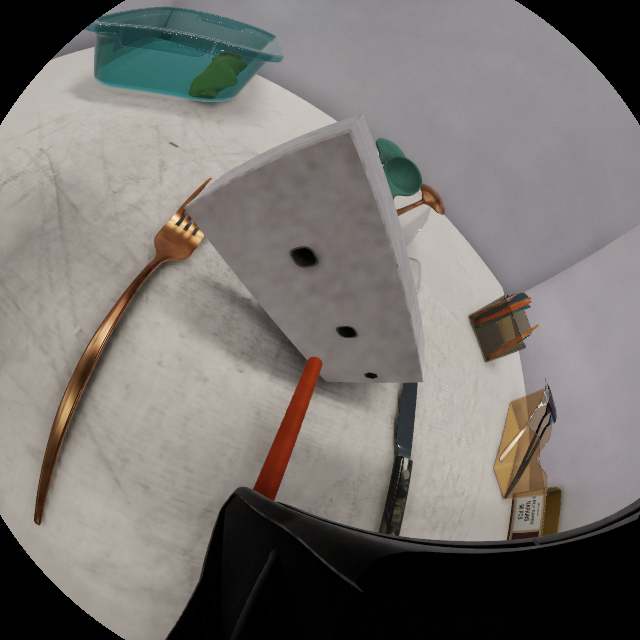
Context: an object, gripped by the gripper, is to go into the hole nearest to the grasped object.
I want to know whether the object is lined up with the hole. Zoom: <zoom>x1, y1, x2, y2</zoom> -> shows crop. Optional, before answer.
<zoom>220, 240, 420, 440</zoom>
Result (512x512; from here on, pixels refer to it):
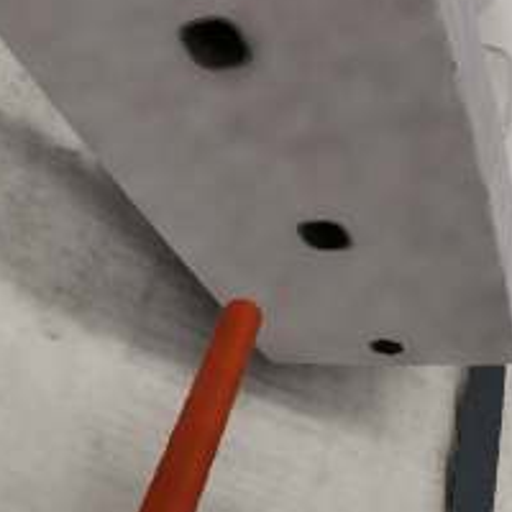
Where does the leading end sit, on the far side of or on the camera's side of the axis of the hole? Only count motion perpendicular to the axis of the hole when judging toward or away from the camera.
camera's side
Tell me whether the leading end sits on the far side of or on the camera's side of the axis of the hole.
camera's side
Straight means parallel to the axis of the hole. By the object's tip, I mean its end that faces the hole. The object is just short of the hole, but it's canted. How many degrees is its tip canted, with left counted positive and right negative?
-4°
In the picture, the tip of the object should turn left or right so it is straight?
left
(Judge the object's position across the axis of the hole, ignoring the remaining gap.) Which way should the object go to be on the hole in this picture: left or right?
right
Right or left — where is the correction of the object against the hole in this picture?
Right
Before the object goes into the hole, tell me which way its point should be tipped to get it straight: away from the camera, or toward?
Toward
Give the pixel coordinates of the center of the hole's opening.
(324, 236)
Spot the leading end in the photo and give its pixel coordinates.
(246, 305)
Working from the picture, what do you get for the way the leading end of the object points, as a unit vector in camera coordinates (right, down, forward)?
[0.30, -0.73, 0.62]
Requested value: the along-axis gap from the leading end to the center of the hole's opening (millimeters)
21 mm
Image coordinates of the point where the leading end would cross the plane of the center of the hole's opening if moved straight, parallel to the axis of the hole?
(279, 188)
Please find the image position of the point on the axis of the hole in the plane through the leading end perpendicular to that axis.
(299, 348)
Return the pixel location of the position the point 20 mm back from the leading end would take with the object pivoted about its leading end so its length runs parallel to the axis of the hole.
(208, 443)
